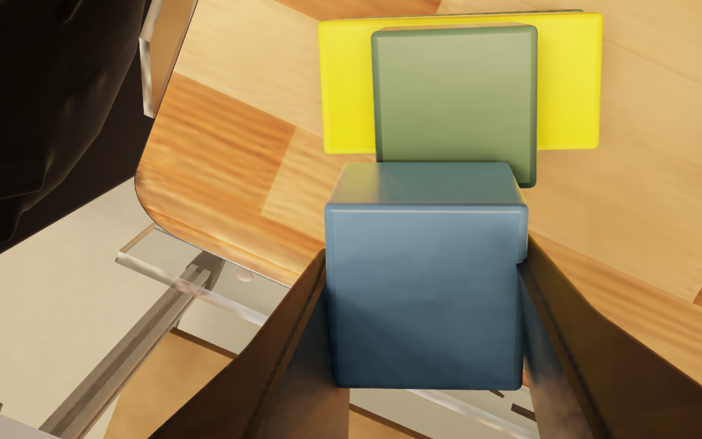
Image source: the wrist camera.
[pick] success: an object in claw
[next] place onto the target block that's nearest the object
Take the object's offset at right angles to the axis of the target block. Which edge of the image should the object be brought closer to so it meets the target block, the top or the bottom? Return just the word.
top

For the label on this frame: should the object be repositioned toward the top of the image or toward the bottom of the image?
Top

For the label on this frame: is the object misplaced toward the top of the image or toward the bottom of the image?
Bottom

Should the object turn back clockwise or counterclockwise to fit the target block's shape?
counterclockwise

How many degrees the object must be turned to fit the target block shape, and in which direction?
2° counterclockwise

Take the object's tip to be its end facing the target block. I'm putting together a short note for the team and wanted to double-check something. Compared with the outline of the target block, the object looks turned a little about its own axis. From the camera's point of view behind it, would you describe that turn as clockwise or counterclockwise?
Clockwise

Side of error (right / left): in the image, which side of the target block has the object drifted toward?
Left

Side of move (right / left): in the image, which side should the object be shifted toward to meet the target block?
Right
